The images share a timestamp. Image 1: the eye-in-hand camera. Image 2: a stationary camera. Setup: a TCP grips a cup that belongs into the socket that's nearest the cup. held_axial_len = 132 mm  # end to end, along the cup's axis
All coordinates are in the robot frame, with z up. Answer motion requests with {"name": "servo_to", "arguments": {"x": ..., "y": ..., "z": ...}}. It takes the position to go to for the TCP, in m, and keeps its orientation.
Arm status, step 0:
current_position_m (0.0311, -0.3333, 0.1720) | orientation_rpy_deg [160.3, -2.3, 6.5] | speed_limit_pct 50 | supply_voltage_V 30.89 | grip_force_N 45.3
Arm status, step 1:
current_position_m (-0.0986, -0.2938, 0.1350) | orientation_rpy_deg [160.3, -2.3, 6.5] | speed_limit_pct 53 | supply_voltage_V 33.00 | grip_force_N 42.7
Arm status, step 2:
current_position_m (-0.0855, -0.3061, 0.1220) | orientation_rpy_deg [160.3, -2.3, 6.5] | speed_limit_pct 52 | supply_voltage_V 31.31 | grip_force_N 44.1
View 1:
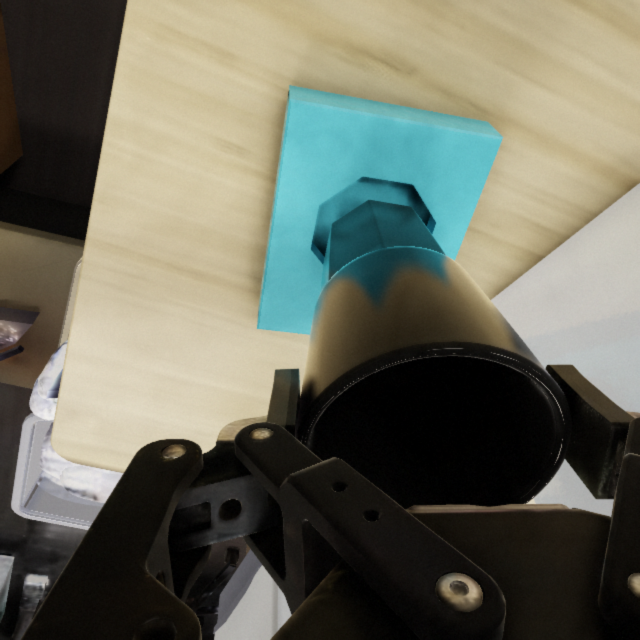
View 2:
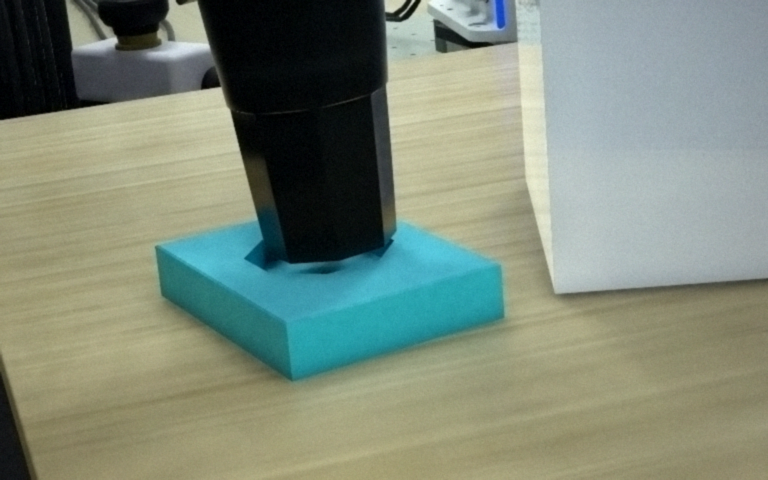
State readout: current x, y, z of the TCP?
(-0.0855, -0.3061, 0.1220)
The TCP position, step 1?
(-0.0986, -0.2938, 0.1350)
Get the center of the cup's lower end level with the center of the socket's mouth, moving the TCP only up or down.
{"name": "servo_to", "arguments": {"x": -0.0855, "y": -0.3061, "z": 0.1187}}
